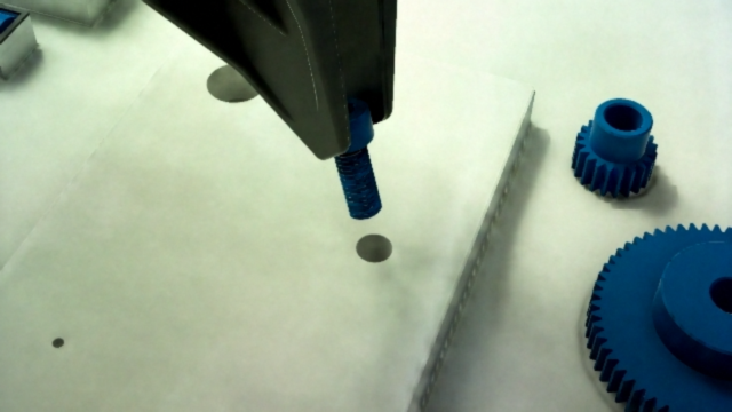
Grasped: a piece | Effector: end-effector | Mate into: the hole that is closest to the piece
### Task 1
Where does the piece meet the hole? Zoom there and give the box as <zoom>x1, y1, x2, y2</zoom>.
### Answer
<zoom>250, 100, 450, 300</zoom>
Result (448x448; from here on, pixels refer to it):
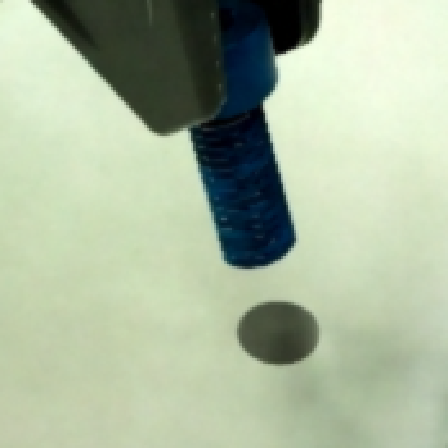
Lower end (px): (259, 248)
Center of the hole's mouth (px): (279, 331)
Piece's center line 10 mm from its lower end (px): (240, 171)
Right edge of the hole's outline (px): (319, 333)
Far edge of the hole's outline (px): (279, 301)
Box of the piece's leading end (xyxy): [223, 225, 297, 270]
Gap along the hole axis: 10.9 mm
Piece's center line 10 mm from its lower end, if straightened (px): (261, 185)
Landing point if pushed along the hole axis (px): (258, 312)
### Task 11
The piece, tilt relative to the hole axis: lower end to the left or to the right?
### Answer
Right
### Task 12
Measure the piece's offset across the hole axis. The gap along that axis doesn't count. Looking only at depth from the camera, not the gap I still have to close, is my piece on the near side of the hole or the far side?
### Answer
It's on the far side.
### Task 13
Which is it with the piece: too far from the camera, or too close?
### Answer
Too far from the camera, 2.7 mm.
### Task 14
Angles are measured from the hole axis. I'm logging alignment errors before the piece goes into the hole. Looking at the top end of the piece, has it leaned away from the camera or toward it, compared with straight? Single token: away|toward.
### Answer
away
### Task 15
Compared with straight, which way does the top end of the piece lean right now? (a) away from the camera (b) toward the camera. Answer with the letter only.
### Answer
a
